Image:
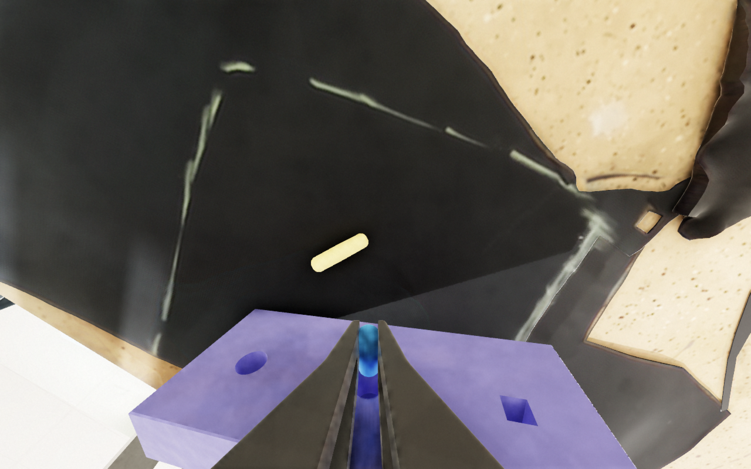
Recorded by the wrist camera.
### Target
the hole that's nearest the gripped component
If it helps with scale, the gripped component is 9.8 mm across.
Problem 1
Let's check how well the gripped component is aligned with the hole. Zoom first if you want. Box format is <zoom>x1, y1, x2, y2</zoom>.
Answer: <zoom>320, 290, 430, 400</zoom>
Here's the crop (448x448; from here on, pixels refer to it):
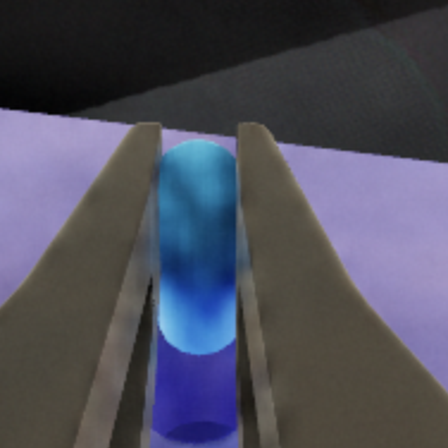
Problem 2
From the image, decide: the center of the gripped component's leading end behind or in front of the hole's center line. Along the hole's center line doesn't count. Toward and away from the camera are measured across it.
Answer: Behind
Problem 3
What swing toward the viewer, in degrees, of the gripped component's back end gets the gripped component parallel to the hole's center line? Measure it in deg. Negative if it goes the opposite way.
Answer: -9
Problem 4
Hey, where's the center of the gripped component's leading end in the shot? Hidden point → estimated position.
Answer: (201, 323)
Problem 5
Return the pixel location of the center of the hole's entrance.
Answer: (197, 379)
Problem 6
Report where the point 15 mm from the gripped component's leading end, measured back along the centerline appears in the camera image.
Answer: (198, 231)
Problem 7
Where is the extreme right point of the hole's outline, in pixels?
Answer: (265, 374)
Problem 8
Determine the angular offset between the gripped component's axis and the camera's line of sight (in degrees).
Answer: 35
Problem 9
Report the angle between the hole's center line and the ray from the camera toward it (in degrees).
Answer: 42
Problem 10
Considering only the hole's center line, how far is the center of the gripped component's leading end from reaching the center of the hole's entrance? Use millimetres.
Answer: 4 mm
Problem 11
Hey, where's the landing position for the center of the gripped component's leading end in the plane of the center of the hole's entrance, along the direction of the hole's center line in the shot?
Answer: (202, 349)
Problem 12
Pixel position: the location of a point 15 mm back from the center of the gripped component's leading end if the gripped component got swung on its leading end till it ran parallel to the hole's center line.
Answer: (197, 215)
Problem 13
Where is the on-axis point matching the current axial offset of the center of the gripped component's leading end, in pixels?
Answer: (196, 352)
